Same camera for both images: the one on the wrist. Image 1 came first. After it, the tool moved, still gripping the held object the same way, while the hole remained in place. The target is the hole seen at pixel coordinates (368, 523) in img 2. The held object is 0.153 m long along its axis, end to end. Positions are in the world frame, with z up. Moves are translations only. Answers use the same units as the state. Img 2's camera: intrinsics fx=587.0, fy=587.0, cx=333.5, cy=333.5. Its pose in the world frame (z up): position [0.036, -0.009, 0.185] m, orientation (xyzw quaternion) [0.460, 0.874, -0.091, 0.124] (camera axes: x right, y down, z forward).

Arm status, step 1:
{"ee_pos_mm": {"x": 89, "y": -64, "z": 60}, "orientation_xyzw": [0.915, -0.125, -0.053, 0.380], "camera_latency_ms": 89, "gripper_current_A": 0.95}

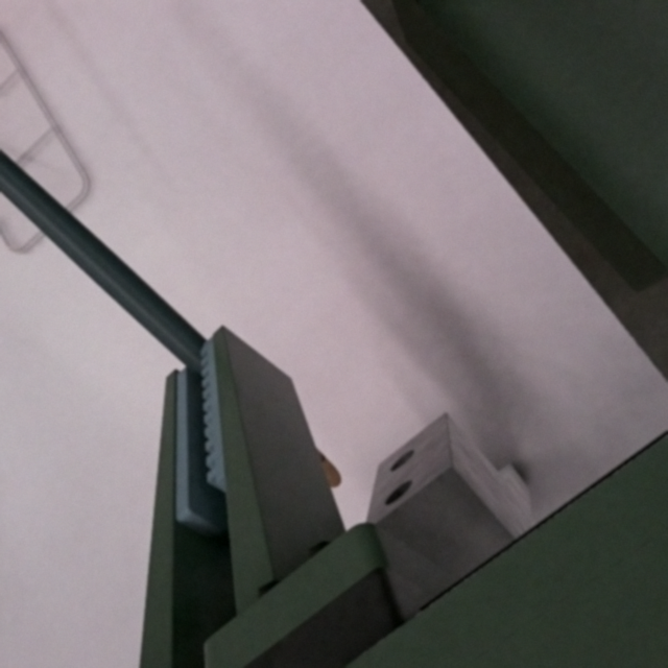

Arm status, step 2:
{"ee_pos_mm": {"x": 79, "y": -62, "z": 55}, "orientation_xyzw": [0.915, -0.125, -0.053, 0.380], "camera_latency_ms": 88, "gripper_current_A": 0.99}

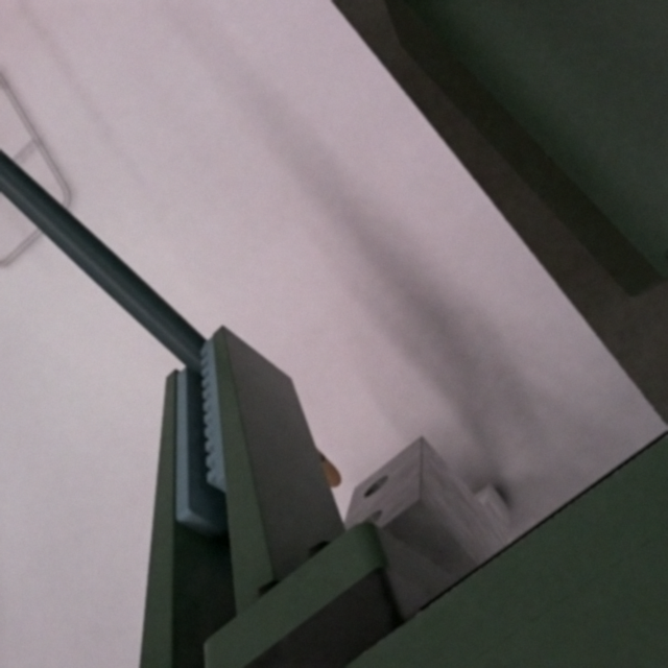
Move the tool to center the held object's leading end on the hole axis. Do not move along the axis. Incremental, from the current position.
{"x": 0, "y": 0, "z": 0}
